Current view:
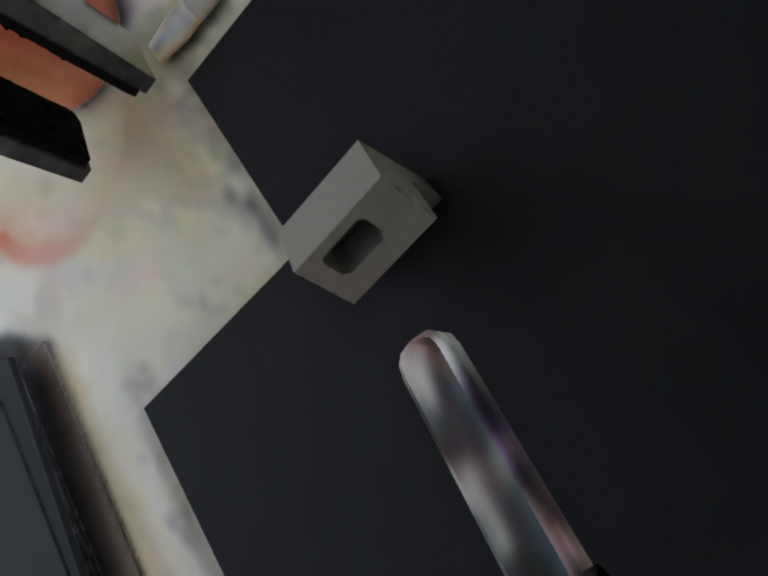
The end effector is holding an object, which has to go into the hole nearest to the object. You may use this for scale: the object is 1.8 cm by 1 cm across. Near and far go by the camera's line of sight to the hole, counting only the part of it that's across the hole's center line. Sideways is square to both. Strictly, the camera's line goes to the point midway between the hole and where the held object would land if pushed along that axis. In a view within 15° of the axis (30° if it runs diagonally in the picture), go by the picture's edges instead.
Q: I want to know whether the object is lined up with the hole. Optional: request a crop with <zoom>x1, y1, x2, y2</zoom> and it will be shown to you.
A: <zoom>200, 146, 630, 576</zoom>
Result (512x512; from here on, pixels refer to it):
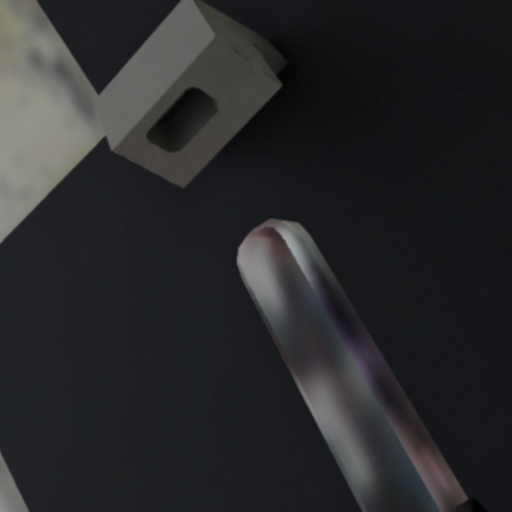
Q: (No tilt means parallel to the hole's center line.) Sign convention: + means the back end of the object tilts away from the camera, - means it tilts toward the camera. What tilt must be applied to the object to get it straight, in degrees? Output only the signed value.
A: -15
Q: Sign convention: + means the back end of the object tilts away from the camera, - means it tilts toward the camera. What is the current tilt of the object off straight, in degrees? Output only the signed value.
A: +15
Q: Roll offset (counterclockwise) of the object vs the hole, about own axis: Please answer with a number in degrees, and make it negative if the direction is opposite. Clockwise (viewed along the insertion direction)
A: +8
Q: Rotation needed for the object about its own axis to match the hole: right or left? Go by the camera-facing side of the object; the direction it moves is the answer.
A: Right
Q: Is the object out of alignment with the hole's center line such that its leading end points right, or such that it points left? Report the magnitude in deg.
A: 1° left
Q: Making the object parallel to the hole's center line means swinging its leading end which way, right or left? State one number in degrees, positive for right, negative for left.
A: +1
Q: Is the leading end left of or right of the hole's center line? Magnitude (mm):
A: 5.1 mm right
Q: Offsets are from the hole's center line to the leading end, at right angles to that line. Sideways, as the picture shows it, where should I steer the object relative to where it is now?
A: Further left
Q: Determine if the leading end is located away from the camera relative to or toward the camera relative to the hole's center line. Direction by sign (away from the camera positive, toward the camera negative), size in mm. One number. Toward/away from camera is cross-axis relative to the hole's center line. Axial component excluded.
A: +2.4
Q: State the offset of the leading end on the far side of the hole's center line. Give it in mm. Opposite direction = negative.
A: +2.4
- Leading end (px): x=261, y=230
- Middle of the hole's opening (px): x=183, y=121
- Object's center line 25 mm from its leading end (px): x=311, y=320
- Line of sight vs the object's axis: 64°
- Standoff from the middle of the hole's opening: 47.5 mm
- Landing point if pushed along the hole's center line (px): x=202, y=118
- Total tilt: 15°
